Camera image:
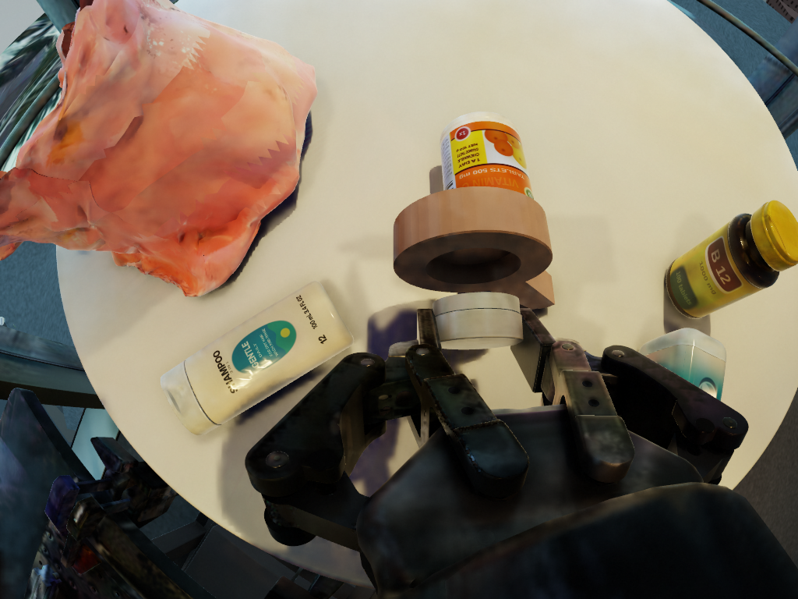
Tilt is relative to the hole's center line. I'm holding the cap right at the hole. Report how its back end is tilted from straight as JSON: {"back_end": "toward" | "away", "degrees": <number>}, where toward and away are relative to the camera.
{"back_end": "away", "degrees": 3}
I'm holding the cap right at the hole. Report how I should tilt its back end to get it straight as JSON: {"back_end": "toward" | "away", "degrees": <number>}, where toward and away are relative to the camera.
{"back_end": "toward", "degrees": 3}
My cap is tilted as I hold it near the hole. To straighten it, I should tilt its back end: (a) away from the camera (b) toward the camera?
b
